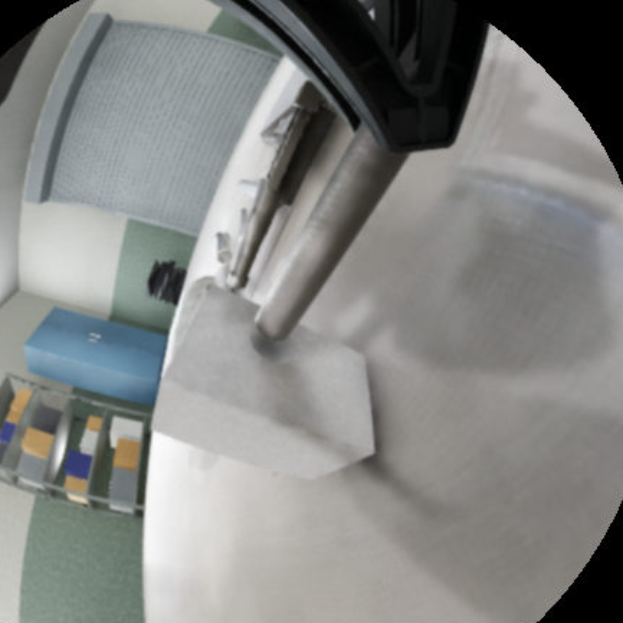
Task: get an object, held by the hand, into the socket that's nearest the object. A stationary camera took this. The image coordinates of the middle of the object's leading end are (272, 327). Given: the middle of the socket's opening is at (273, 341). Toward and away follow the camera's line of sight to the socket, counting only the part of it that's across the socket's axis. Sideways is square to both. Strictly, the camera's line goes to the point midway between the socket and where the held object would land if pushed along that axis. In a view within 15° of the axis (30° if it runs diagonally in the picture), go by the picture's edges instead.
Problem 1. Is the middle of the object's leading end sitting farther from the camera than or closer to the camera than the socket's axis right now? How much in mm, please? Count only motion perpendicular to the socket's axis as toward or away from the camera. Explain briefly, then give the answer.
Leading end at (272, 327), socket at (273, 341)
Gap along the axis ≈ 5.6 mm
Pushed straight in, it lands at (263, 339)
Its miss has a component of 3.8 px closer to the camera
Scale that way ≈ 2.25 px/mm
Offset = 3.8 / 2.25 = 1.7 mm
=> closer, 1.7 mm
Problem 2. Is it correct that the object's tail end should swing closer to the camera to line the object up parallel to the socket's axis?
no
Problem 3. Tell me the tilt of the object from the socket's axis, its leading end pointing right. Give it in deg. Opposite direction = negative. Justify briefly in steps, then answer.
Leading end at (272, 327)
50 mm back along its center line: (371, 162)
If it were straight, that would be at (383, 170)
The difference has a component of 14.2 px left
At about 5.14 px/mm, that's 14.2 / 5.14 = 2.8 mm
Its tail end leans asin(2.8 / 50) = 3° that way, so its leading end points right
=> 3
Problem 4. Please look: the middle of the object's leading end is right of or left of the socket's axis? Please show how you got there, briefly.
Leading end at (272, 327), socket at (273, 341)
Gap along the axis ≈ 5.6 mm
Pushed straight in, it lands at (263, 339)
Its miss has a component of 9.3 px left
Scale that way ≈ 3.35 px/mm
Offset = 9.3 / 3.35 = 2.8 mm
=> left
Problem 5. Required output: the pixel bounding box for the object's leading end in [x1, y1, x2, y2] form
[253, 313, 289, 342]
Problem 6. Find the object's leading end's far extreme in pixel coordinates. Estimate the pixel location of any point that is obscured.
(279, 317)
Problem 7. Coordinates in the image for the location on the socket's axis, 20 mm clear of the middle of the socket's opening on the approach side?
(308, 295)
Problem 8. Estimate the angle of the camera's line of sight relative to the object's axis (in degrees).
49 degrees
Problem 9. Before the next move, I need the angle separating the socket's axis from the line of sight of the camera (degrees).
48 degrees
